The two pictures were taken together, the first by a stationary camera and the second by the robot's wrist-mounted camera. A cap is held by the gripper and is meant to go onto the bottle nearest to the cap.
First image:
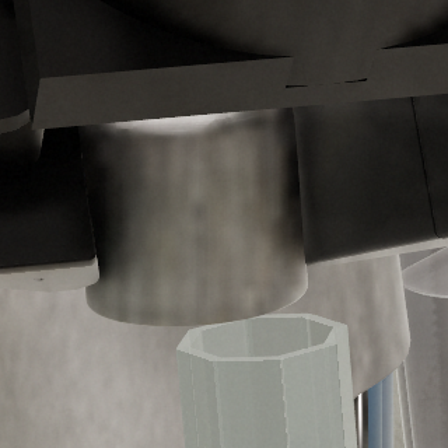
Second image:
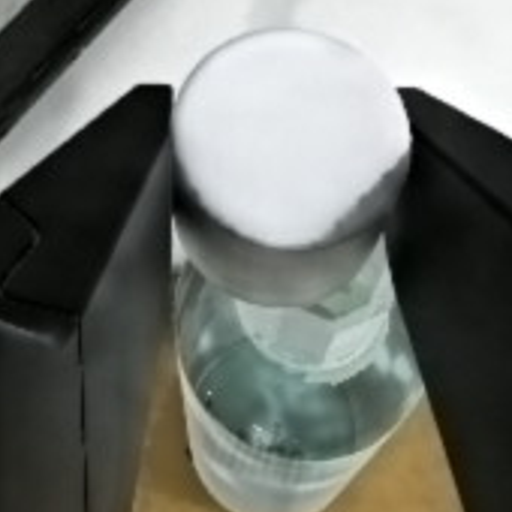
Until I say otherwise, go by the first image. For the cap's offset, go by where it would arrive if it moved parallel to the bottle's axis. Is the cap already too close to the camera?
No

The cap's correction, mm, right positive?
6.3 mm

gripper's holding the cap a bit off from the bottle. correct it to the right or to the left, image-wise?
to the right
